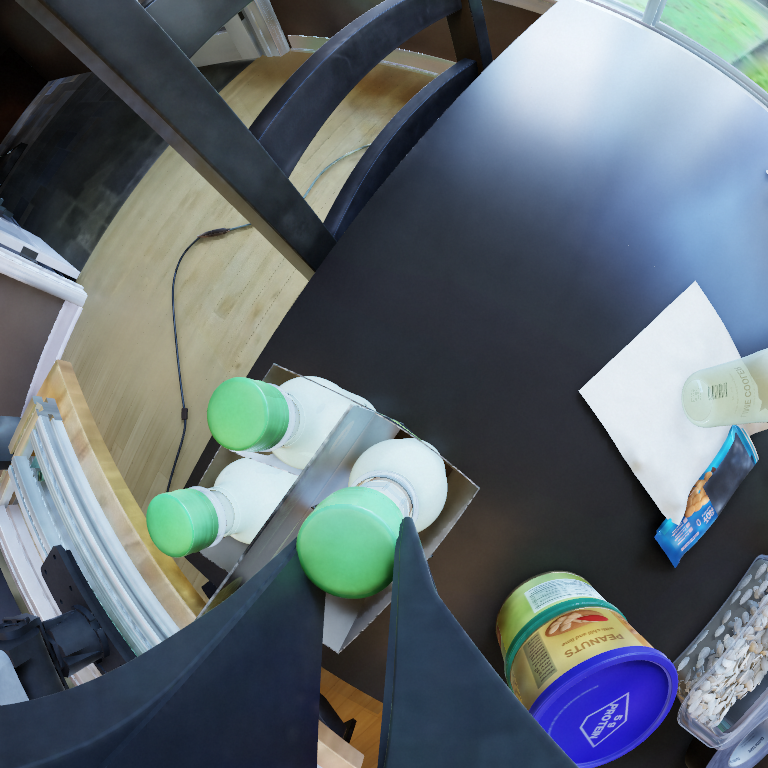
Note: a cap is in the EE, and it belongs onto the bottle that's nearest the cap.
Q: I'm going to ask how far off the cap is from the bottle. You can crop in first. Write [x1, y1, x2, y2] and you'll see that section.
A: [310, 440, 460, 590]
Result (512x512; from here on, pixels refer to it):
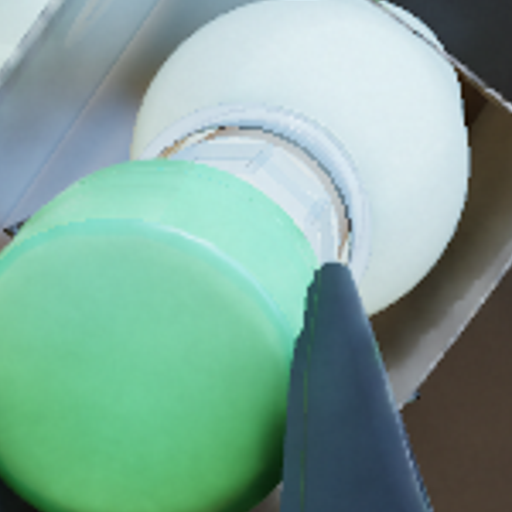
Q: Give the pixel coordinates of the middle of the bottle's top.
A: [212, 265]
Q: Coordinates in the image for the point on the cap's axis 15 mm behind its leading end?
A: [129, 382]
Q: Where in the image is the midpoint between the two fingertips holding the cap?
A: [157, 316]
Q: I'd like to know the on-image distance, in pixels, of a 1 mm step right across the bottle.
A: 11.1
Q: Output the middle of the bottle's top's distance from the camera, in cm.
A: 11.6 cm
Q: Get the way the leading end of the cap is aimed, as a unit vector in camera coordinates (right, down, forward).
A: [0.11, 0.06, 0.99]
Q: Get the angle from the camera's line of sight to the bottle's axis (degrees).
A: 16.0°
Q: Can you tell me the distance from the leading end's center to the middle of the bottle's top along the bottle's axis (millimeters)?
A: 14 mm
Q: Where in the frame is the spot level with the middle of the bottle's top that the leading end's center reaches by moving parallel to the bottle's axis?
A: [200, 276]
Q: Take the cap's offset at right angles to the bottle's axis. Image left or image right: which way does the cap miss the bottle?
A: Image left
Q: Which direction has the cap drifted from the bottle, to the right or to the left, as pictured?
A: It has drifted to the left.
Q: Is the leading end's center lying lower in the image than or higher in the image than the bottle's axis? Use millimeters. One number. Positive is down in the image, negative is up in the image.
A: +1
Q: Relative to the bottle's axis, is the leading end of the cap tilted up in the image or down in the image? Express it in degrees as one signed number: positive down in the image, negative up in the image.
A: -4.8
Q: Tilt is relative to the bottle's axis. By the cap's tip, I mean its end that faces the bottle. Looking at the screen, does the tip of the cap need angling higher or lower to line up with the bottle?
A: Lower
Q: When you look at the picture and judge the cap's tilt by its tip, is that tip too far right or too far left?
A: The tip is too far left.
